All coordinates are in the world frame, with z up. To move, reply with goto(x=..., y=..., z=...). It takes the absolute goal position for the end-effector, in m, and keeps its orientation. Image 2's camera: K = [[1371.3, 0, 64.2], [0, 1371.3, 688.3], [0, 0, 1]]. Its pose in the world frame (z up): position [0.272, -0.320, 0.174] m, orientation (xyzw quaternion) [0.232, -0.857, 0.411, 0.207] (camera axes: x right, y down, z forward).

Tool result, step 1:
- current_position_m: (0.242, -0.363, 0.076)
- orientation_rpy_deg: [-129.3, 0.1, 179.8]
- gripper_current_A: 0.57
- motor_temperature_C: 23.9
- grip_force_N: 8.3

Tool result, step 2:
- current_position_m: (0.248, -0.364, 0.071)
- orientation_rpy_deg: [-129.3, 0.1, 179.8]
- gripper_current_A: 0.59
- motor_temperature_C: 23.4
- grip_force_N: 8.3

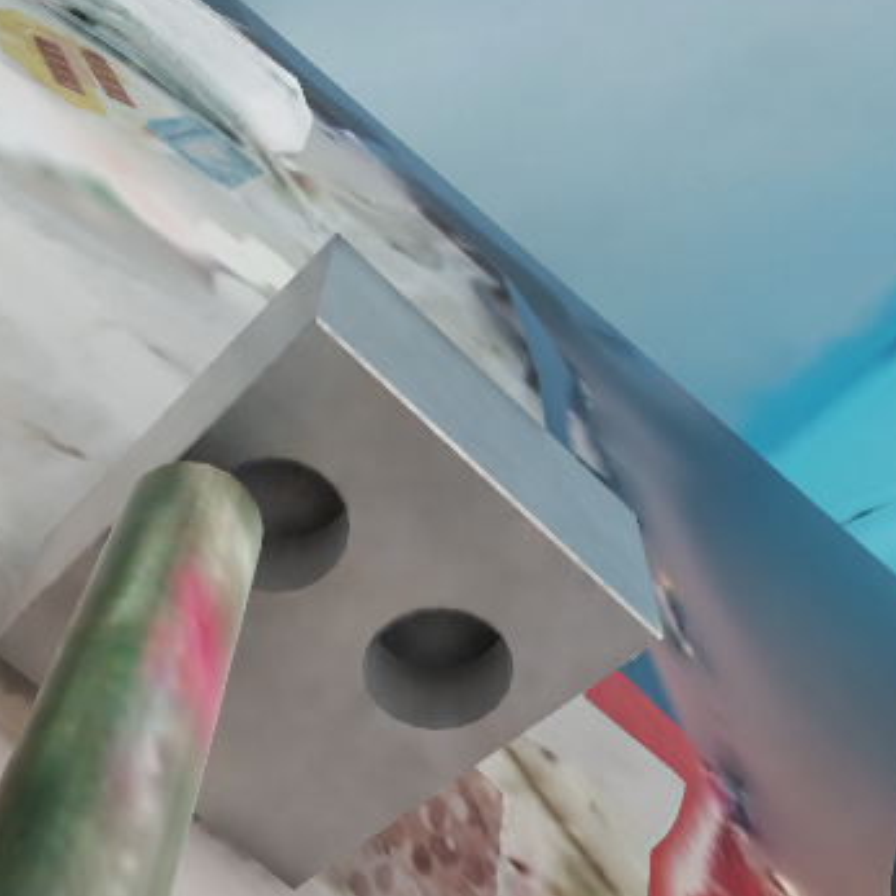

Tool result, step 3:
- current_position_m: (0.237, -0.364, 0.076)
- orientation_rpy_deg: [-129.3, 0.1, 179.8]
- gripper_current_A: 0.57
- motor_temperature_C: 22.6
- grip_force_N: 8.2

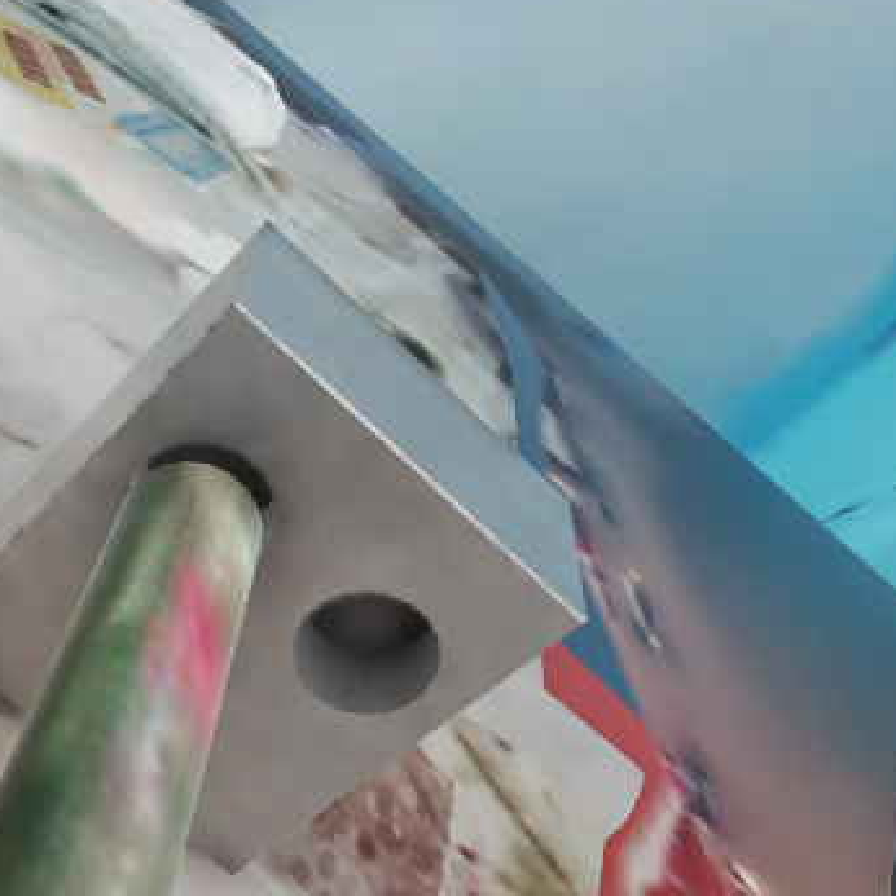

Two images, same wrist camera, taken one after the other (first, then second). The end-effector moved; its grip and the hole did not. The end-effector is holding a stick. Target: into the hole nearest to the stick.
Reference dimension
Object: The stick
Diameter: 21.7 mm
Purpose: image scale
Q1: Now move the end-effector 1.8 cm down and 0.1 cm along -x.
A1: goto(x=0.236, y=-0.364, z=0.058)
